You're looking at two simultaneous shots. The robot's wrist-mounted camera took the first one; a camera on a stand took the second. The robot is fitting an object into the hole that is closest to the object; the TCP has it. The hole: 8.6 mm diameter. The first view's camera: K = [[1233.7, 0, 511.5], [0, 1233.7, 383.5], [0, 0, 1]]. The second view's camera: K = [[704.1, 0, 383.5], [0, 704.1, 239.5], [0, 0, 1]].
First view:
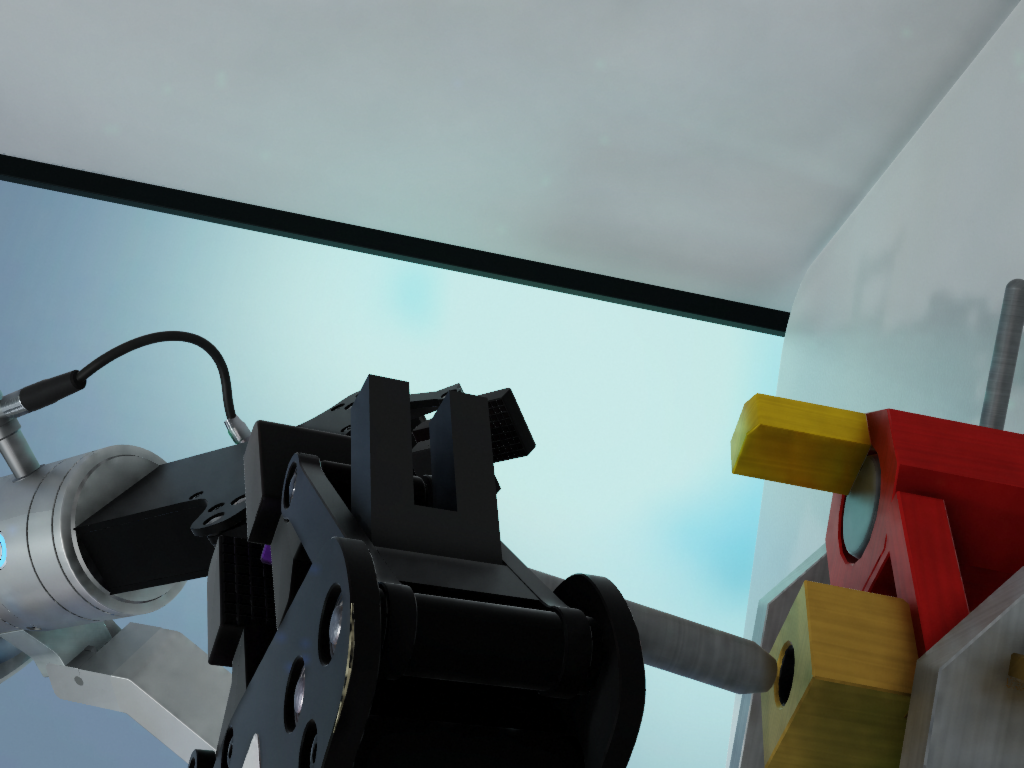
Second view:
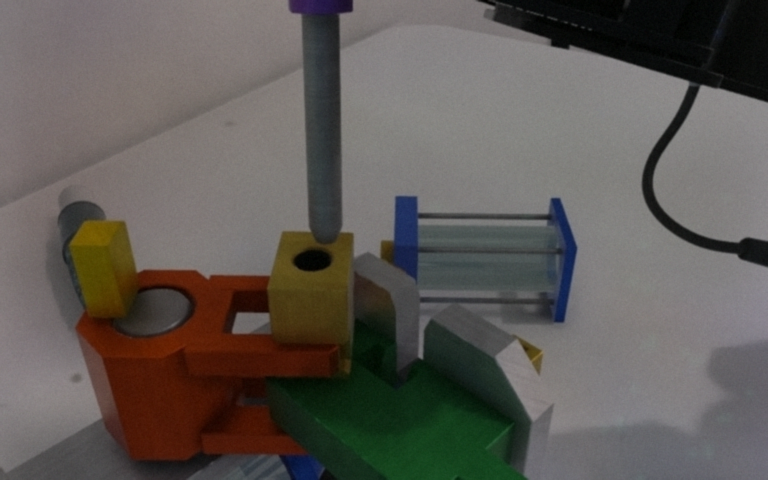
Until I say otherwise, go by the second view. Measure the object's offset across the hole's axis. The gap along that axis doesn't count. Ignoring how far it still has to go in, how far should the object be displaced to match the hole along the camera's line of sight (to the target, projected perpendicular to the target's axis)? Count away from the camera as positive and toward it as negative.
-3 mm
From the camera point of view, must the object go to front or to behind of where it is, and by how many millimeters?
To front, 3 mm
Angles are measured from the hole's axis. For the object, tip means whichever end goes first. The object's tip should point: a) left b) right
b
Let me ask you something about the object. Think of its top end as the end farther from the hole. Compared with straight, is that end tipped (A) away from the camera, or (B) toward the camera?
A
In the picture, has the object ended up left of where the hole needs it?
No
